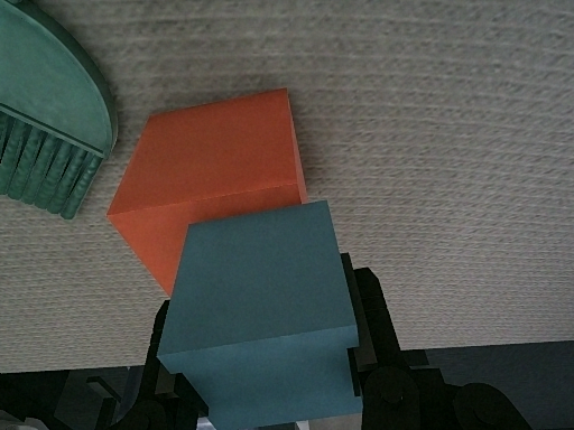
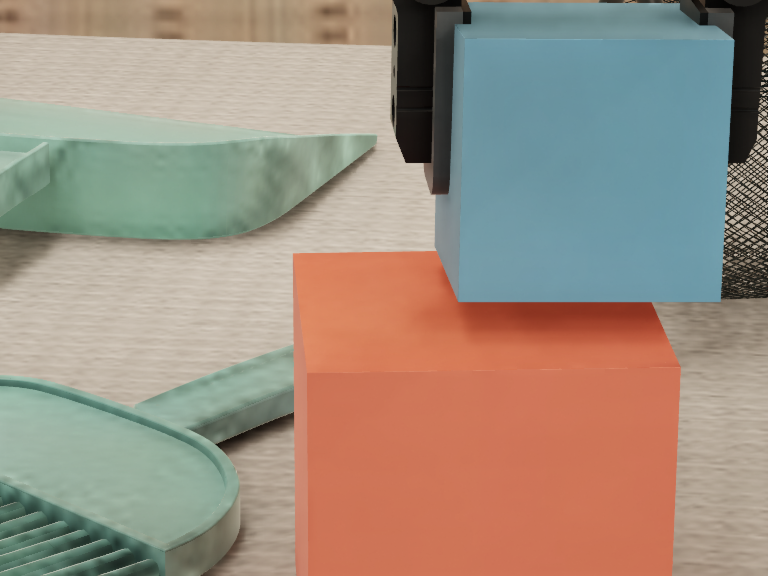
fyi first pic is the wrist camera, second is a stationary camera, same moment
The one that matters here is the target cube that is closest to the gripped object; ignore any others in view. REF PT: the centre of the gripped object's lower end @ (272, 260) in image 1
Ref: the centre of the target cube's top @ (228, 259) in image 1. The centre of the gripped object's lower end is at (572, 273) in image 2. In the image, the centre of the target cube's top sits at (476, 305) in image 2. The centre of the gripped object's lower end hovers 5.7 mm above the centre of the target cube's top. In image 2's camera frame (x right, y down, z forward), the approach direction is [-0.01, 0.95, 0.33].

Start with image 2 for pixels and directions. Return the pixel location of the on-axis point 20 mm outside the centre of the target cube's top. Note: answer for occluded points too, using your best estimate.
(478, 208)
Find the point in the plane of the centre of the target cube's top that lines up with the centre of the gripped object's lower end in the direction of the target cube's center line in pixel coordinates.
(571, 300)
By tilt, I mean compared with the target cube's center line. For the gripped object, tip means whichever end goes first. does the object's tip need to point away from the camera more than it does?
yes
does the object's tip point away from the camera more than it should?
no
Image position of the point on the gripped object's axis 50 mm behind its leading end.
(580, 19)
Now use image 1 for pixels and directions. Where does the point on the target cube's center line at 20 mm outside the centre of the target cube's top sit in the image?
(224, 301)
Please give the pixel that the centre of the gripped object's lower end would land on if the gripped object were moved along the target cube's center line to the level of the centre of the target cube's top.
(271, 249)
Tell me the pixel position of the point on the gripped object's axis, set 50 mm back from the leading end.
(274, 387)
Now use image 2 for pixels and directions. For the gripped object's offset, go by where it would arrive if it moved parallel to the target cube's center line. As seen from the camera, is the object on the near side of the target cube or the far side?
far
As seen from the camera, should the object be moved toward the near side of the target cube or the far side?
near
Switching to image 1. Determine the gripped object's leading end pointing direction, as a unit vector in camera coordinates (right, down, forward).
[-0.05, -0.63, 0.78]
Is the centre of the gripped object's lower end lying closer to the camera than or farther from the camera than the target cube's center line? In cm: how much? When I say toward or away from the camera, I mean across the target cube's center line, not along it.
Closer, 0.70 cm
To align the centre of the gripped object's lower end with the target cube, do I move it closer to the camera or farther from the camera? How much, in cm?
Farther, 0.70 cm
